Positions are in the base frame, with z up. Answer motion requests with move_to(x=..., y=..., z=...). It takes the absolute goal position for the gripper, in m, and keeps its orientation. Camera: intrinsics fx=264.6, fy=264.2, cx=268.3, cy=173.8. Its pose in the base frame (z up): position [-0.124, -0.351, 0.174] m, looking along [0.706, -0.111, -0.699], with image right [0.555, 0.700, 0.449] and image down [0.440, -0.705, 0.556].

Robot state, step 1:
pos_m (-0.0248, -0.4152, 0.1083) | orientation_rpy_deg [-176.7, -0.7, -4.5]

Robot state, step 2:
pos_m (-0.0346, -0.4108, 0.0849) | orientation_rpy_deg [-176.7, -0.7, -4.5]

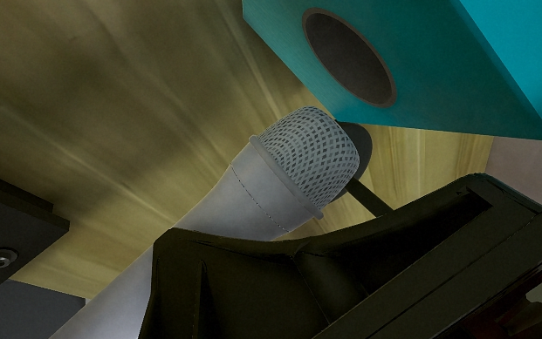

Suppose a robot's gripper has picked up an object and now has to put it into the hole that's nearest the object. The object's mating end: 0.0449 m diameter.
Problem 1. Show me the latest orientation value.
[-176.7, -0.7, -4.5]

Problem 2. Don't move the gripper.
move_to(x=-0.0346, y=-0.4108, z=0.0849)
